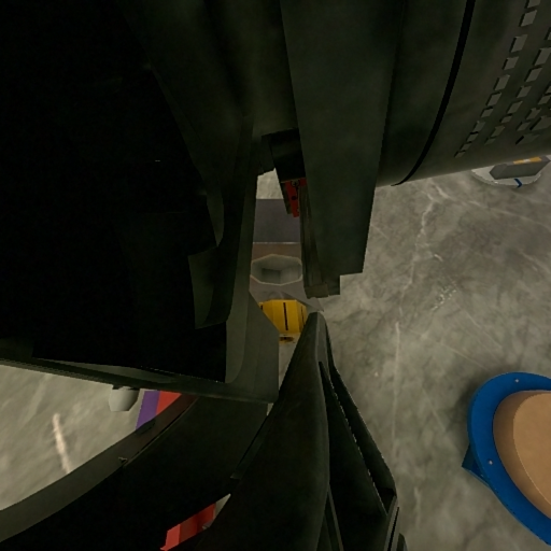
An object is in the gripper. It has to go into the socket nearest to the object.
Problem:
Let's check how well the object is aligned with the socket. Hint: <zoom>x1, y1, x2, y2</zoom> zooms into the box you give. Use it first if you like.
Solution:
<zoom>220, 240, 350, 370</zoom>
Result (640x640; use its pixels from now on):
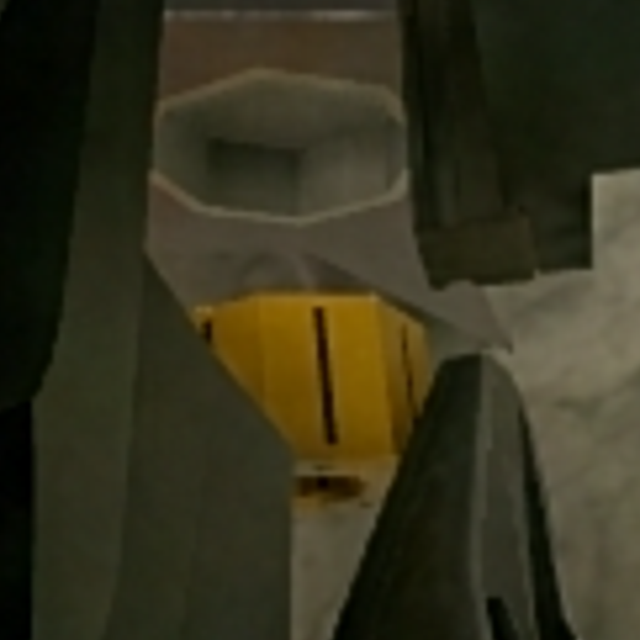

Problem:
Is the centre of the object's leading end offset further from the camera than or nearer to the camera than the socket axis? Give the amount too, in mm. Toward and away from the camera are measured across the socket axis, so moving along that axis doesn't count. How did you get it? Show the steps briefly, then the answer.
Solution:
Leading end at (279, 336), socket at (282, 155)
Gap along the axis ≈ 23.8 mm
Pushed straight in, it lands at (280, 155)
Its miss has a component of 0.5 px nearer to the camera
Scale that way ≈ 4.03 px/mm
Offset = 0.5 / 4.03 = 0.1 mm
Answer: nearer, 0.1 mm

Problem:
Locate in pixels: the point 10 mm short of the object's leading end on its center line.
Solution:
(286, 423)
